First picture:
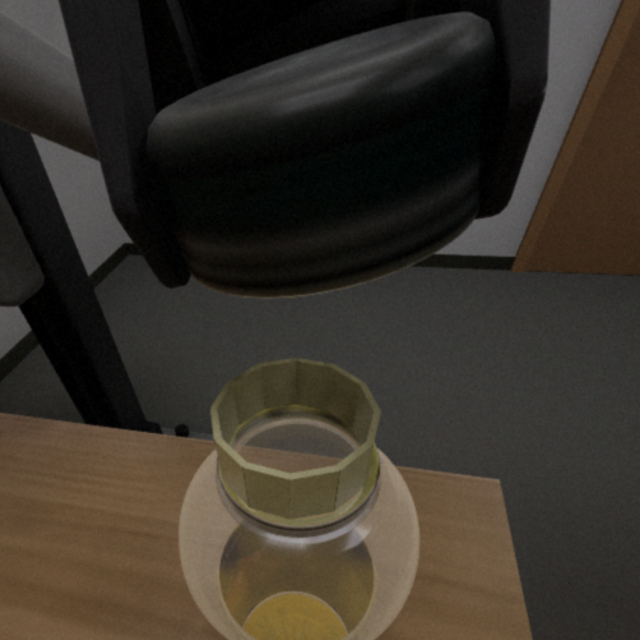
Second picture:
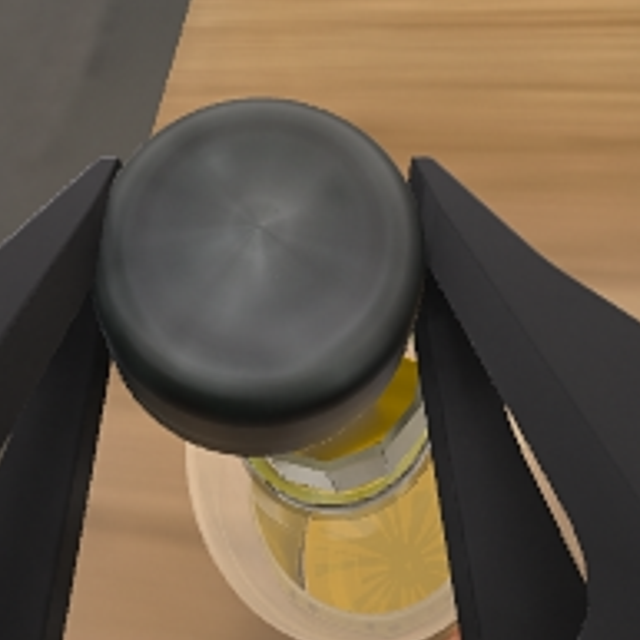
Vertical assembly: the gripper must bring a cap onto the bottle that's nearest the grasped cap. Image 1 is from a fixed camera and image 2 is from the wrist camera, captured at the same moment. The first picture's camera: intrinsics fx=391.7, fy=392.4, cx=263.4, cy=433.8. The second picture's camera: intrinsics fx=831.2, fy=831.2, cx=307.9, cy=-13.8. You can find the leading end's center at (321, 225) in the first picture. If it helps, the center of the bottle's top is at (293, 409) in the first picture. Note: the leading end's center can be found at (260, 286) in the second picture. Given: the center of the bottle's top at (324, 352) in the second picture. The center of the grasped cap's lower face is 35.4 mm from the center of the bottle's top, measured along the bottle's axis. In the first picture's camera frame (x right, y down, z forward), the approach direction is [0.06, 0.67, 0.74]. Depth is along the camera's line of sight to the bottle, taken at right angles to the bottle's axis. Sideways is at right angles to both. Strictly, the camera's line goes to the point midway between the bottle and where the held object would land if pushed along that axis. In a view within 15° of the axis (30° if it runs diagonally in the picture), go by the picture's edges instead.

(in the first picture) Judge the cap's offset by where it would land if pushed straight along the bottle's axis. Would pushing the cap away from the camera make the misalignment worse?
Yes
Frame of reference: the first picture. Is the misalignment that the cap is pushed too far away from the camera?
Yes
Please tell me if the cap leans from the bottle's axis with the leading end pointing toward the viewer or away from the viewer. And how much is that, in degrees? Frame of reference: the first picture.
1 deg toward
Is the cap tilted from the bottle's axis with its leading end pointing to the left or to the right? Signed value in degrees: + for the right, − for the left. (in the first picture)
10
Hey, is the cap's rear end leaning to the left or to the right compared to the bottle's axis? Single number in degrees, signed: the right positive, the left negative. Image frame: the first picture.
-10
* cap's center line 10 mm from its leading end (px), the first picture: (311, 145)
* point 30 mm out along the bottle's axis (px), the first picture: (293, 271)
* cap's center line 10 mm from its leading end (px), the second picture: (259, 255)
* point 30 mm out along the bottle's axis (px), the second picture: (296, 279)
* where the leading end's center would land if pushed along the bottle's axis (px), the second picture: (300, 372)
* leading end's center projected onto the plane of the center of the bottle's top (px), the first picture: (313, 400)
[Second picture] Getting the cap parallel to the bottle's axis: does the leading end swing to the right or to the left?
right
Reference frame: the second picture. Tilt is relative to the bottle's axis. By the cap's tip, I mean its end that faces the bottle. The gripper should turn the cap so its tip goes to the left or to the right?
So the tip goes to the right.
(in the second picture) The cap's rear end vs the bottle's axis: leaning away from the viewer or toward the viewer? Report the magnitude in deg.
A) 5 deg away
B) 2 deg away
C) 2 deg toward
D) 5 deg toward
D
